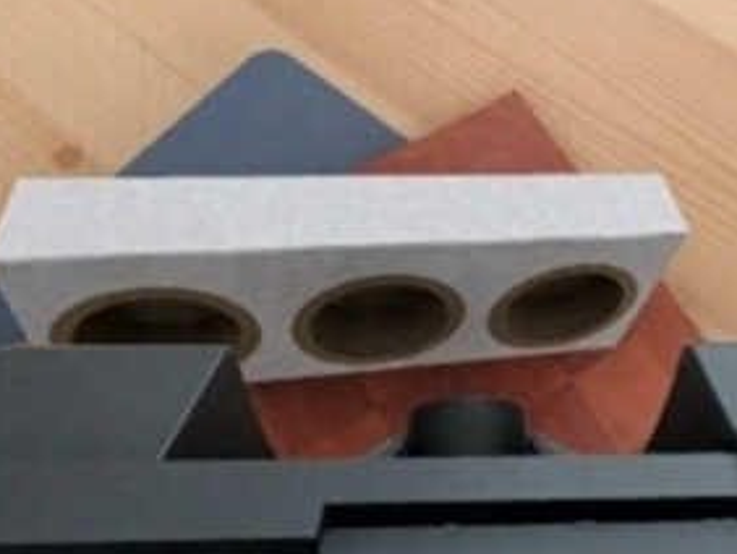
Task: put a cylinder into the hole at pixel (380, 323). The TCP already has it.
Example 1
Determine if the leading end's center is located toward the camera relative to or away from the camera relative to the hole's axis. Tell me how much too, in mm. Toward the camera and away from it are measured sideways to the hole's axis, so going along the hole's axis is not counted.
8.8 mm away
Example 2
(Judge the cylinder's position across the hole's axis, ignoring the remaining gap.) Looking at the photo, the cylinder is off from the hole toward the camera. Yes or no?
No
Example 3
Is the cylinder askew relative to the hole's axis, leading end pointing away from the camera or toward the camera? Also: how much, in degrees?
6° toward
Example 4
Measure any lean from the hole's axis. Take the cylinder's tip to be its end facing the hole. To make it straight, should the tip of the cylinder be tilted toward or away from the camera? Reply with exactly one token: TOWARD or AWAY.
AWAY
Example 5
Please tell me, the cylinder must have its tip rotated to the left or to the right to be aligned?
To the left.
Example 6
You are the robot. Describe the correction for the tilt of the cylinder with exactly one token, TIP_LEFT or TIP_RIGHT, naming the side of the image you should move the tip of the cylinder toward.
TIP_LEFT
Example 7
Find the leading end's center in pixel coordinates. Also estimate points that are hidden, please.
(468, 414)
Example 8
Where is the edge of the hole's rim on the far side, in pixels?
(387, 355)
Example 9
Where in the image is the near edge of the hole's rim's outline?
(373, 286)
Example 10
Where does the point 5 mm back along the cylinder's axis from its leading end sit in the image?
(468, 436)
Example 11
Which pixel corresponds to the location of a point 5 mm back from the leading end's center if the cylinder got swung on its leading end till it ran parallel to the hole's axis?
(471, 435)
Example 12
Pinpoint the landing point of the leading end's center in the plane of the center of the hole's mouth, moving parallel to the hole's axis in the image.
(453, 328)
